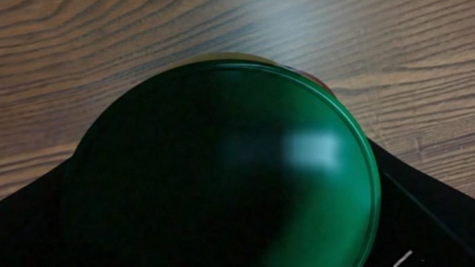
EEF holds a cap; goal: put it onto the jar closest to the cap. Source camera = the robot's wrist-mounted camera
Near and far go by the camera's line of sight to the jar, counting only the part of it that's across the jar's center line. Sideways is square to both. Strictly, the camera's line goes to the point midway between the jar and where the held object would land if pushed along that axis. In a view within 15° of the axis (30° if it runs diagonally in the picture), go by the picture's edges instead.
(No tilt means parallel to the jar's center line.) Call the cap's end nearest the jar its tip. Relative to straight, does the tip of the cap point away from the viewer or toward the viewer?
toward
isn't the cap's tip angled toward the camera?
yes
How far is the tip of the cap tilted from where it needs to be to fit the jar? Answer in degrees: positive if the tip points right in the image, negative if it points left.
+5°
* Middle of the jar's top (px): [284, 133]
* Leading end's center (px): [228, 164]
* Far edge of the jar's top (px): [318, 190]
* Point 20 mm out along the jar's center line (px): [299, 146]
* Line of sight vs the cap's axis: 30 degrees
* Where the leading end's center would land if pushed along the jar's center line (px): [226, 136]
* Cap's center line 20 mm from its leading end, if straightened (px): [230, 201]
